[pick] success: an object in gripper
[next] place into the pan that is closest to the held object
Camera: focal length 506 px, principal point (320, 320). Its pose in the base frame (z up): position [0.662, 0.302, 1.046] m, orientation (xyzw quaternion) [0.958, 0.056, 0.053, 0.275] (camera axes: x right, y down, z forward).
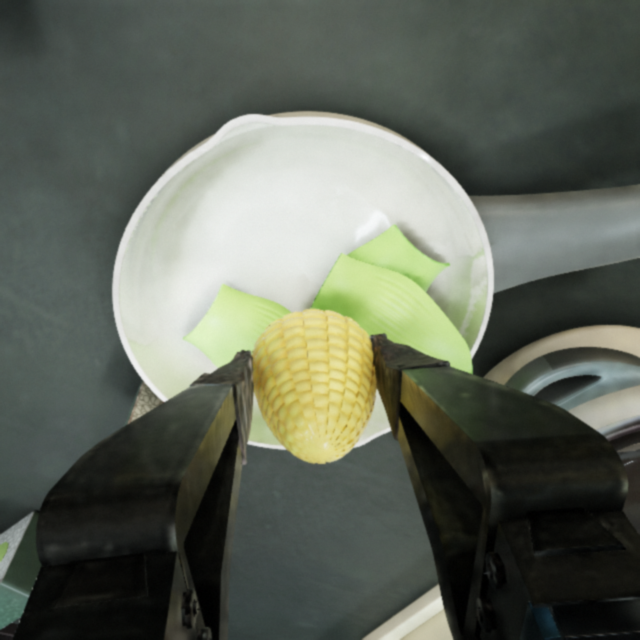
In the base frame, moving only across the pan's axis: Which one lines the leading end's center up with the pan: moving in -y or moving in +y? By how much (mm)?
11.1 mm +y

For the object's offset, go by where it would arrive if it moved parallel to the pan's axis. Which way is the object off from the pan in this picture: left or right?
right

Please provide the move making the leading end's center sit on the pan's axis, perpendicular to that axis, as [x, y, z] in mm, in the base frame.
[-3.1, 11.1, 0.0]

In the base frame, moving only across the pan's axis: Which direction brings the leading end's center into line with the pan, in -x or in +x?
-x

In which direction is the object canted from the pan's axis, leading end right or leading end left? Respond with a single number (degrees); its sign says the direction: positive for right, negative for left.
0.1

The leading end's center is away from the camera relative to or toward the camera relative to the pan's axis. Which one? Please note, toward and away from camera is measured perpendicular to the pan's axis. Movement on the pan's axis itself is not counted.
away

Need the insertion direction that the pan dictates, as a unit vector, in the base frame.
[0.00, 0.00, -1.00]

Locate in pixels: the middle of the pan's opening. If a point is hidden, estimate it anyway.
(307, 317)

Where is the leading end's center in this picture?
(313, 359)

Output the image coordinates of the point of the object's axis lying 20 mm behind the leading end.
(317, 402)

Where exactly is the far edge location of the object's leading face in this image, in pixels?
(318, 405)

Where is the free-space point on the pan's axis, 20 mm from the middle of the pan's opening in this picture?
(310, 355)

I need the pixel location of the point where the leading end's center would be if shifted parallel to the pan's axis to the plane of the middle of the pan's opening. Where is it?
(312, 347)
